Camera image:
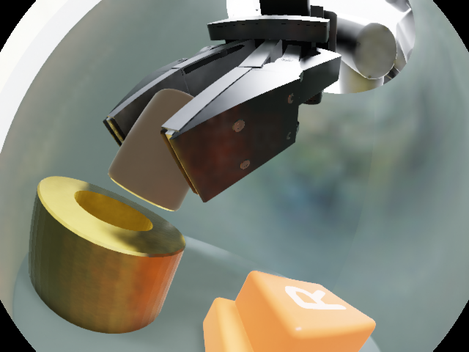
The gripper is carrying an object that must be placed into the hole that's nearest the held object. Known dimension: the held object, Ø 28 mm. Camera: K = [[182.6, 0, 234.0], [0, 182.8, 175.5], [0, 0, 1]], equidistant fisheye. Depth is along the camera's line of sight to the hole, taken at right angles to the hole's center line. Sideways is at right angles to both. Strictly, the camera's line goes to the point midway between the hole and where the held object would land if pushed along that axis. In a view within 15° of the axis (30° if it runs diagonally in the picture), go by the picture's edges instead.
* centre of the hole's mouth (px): (113, 209)
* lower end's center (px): (141, 194)
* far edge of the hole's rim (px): (118, 200)
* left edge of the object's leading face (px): (106, 174)
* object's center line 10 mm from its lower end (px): (154, 168)
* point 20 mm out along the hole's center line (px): (136, 153)
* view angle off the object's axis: 84.6°
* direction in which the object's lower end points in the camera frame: [-0.42, 0.88, -0.22]
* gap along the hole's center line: 8 mm
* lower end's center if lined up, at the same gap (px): (122, 186)
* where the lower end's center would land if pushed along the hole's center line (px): (133, 216)
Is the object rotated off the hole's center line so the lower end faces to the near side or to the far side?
near side
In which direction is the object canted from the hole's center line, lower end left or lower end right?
left
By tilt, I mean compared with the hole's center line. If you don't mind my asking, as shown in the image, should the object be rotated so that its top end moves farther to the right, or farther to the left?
Its top end should move 4.1° farther to the left.
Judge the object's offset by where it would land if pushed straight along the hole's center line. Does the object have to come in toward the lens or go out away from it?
in
